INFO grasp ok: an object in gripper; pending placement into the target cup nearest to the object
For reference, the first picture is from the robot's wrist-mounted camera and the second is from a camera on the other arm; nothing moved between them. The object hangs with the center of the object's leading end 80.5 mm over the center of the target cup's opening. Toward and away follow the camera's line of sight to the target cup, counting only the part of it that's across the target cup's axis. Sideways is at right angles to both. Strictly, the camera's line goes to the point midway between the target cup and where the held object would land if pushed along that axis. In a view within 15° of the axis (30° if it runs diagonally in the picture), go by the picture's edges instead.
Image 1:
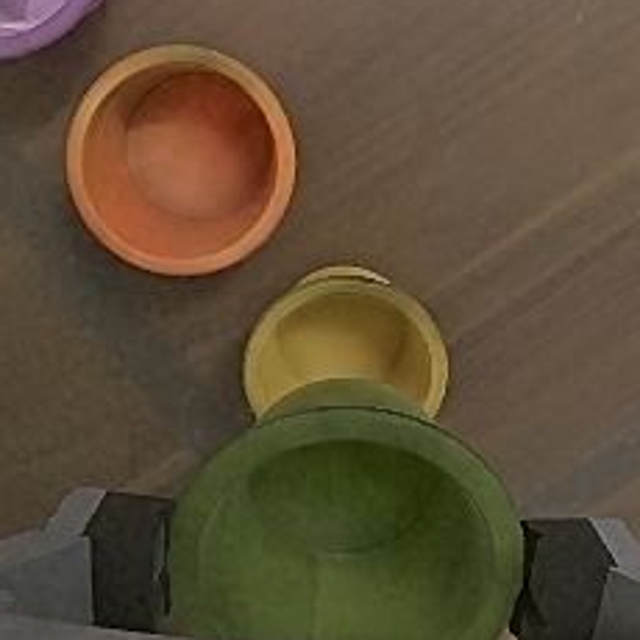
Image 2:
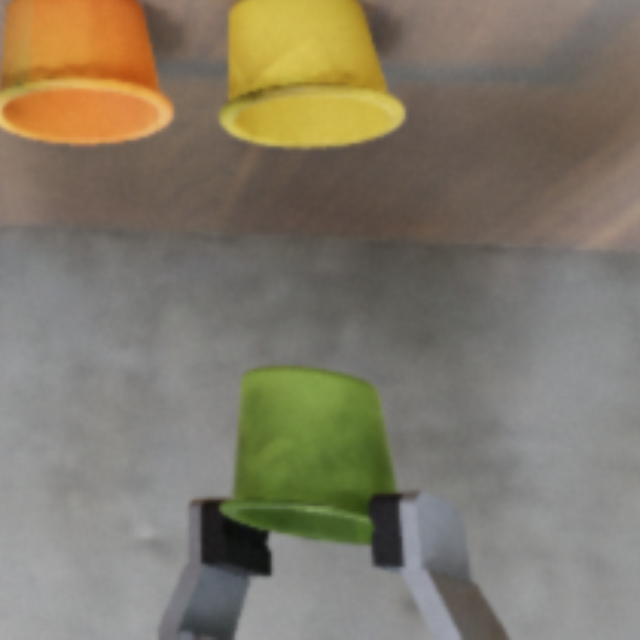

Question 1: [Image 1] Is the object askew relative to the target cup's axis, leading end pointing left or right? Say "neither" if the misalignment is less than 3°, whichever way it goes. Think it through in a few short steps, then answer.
Leading end at (345, 472)
30 mm back along its center line: (346, 552)
If it were straight, that would be at (348, 569)
The difference has a component of 2.0 px left
At about 6.84 px/mm, that's 2.0 / 6.84 = 0.3 mm
Its rear end leans asin(0.3 / 30) = 1° that way, so its leading end points right
Final answer: neither
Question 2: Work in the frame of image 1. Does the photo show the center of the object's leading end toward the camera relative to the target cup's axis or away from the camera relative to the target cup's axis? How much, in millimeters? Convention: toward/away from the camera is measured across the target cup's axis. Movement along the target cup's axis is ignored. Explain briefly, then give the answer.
Image 1: leading end at (345, 472), target cup at (345, 376)
Image 2: leading end at (308, 382), target cup at (310, 121)
Let g be the gap along the axis, d the offset away from image 1's camera, and s the offset to the right in image 1
s ≈ -0.7 mm
In image 1 it looks 17.2 mm out along the axis: 0.38 g + 0.92 d = 17.2
In image 2 it looks 73.0 mm out along the axis: 0.95 g + 0.23 d - 0.23 s = 73.0
Solving: g = 80.2 mm, d = -14.4 mm
Final answer: 14.4 mm toward
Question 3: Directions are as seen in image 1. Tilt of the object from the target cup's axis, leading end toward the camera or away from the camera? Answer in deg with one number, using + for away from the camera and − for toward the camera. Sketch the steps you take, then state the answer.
Leading end at (345, 472)
30 mm back along its center line: (346, 552)
If it were straight, that would be at (348, 569)
The difference has a component of 15.7 px toward the camera
At about 5.5 px/mm, that's 15.7 / 5.5 = 2.9 mm
Its rear end leans asin(2.9 / 30) = 6° that way, so its leading end points away from the camera
Final answer: 6
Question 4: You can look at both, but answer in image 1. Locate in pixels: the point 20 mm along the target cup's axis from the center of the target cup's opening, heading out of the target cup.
(346, 407)
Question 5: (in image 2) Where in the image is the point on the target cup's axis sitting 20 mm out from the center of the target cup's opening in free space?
(319, 183)
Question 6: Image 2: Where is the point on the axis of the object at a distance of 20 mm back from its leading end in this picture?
(313, 457)
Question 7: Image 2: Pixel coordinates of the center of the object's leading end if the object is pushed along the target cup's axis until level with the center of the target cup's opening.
(272, 112)
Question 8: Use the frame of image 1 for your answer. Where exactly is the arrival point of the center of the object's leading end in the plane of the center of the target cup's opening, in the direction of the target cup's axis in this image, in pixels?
(340, 325)
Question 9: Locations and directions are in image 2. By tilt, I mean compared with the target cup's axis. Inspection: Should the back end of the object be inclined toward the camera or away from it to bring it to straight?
The back end should be inclined 3° away from the camera.
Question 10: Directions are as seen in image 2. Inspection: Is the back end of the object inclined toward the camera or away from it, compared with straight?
The back end is inclined 3° toward the camera.
